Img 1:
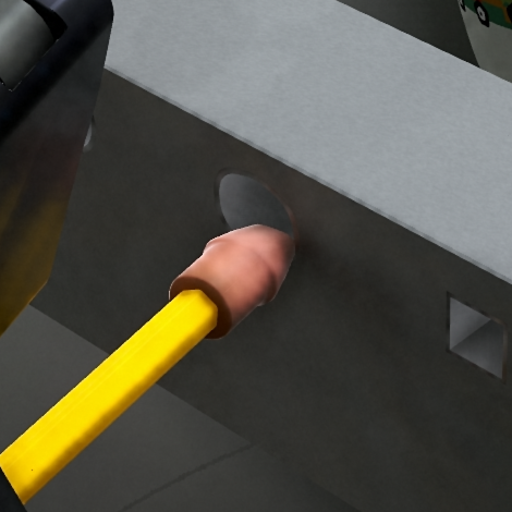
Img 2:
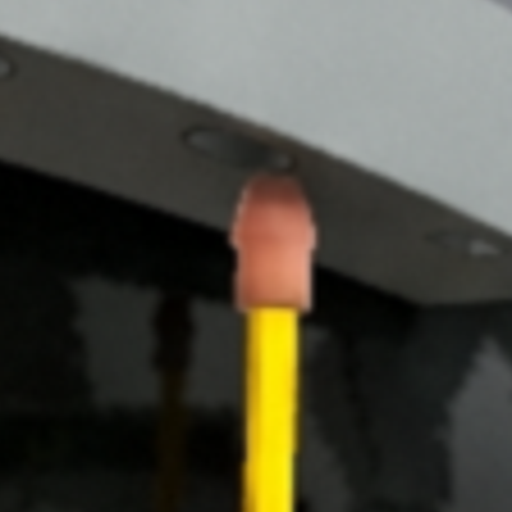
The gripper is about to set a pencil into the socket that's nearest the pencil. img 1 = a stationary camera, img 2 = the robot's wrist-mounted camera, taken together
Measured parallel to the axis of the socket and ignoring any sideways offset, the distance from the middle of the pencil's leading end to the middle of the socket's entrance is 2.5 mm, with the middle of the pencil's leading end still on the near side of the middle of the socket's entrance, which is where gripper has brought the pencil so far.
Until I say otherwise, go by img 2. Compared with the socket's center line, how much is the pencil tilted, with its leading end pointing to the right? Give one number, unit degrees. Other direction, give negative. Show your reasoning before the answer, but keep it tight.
Leading end at x=273, y=178
50 mm back along its center line: x=269, y=480
If it were straight, that would be at x=202, y=471
The difference has a component of 67.3 px to the right
At about 6.25 px/mm, that's 67.3 / 6.25 = 10.8 mm
Its tail end leans asin(10.8 / 50) = 12° that way, so its leading end points to the left
So: -12

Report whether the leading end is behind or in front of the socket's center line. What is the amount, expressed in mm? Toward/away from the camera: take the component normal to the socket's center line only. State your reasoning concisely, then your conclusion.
Img 2: leading end at x=273, y=178, socket at x=239, y=150
Img 1: leading end at x=275, y=238, socket at x=256, y=216
Let g be the gap along the axis, d the offset away from img 2's camera, and s the offset to the right in img 2
s ≈ 6.4 mm
In img 2 it looks 3.1 mm out along the axis: 0.95 g + 0.32 d - 0.01 s = 3.1
In img 1 it looks 4.7 mm across the axis (down is positive): 0.92 d + 0.4 s = 4.7
Solving: g = 2.5 mm, d = 2.3 mm
So: behind, 2.3 mm

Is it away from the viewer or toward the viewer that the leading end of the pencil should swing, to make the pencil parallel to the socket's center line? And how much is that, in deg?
away, 1°
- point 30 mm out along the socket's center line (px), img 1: x=122, y=303
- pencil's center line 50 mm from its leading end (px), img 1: x=95, y=403
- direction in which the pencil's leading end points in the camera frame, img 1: [0.53, -0.50, 0.69]
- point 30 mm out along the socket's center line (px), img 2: x=197, y=324
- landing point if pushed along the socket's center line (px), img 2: x=277, y=164
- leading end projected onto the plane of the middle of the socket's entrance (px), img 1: x=286, y=231
